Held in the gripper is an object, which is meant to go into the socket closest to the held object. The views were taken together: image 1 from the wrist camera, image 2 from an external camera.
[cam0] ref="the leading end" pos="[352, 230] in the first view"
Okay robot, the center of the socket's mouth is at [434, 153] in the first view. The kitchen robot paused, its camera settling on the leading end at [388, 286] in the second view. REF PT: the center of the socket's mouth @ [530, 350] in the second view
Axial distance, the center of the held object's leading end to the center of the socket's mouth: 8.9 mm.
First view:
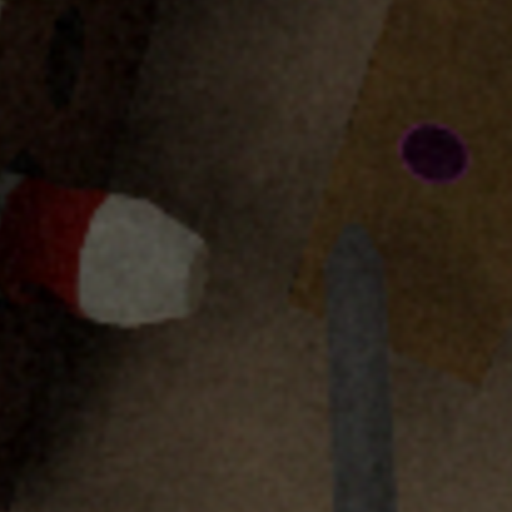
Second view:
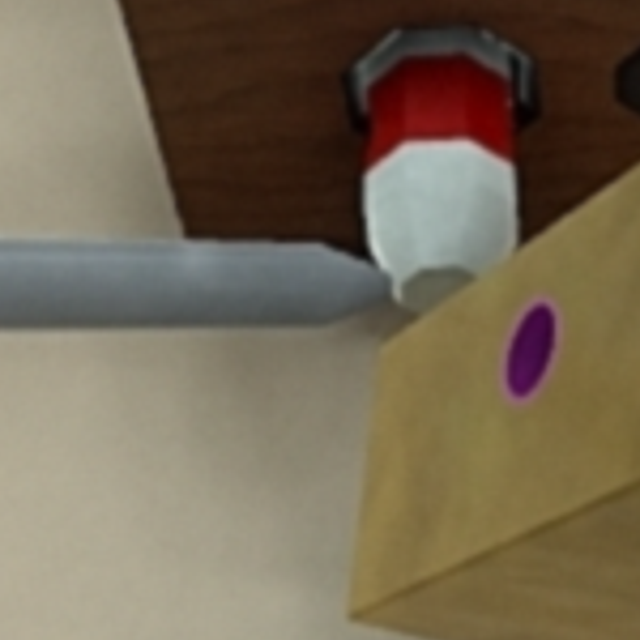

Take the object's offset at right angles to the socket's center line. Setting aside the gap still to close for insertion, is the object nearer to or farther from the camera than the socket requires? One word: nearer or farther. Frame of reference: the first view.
farther
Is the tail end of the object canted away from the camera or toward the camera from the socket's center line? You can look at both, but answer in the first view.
Toward
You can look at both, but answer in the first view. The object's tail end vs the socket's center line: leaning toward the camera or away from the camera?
Toward
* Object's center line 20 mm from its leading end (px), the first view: [358, 357]
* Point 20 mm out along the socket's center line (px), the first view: [374, 272]
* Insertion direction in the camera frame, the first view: [0.36, -0.71, 0.61]
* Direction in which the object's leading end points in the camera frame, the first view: [0.03, -0.74, 0.67]
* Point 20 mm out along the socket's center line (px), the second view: [269, 271]
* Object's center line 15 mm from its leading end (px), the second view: [202, 285]
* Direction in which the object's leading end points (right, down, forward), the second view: [0.81, -0.03, 0.59]
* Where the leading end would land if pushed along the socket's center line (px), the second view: [496, 320]
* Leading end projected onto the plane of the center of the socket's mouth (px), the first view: [379, 179]
